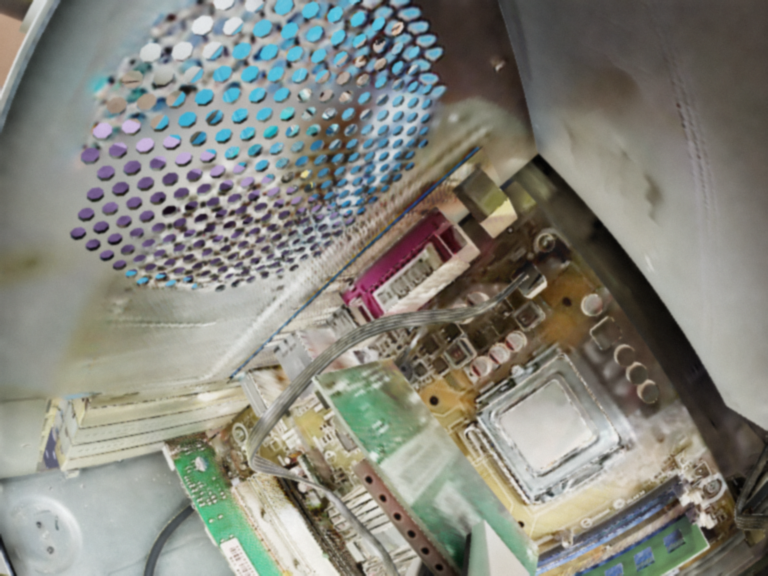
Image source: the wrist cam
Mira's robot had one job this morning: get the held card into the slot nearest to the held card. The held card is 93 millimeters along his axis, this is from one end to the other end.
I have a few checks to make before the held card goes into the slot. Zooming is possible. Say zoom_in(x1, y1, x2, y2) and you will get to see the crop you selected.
zoom_in(50, 106, 520, 576)
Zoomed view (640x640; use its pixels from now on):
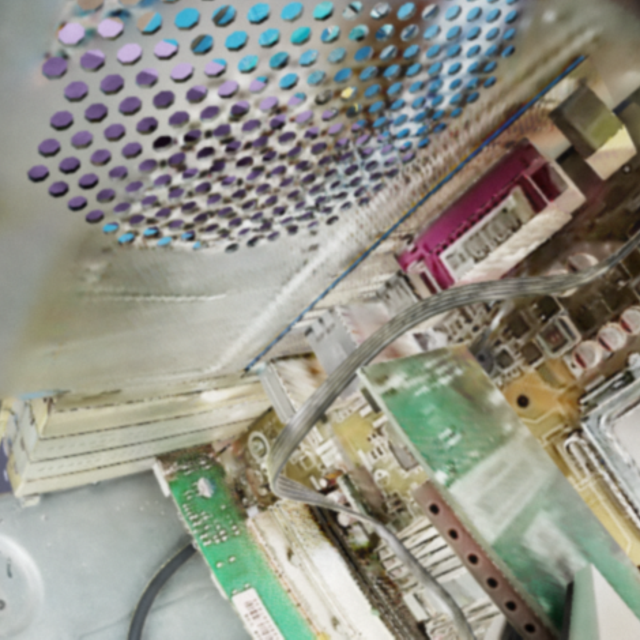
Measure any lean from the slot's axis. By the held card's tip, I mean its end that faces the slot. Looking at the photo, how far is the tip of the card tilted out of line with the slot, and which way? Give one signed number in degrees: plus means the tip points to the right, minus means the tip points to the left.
-3°
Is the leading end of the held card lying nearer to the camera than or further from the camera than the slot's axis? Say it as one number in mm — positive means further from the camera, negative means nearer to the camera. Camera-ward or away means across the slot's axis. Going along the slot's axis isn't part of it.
16.1
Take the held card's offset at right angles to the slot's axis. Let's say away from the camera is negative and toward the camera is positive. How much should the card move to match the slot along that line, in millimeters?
+16.1 mm
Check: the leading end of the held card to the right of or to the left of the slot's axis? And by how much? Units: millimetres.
Right, 16.2 mm
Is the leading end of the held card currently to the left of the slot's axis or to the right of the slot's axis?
Right
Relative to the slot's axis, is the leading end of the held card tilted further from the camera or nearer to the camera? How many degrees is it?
Further, 1°
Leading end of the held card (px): (406, 363)
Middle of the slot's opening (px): (221, 163)
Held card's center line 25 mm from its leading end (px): (470, 452)
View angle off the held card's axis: 79°
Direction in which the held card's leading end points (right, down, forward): [-0.58, -0.75, 0.32]
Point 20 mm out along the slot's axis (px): (248, 224)
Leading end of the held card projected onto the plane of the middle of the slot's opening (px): (291, 167)
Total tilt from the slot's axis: 3°
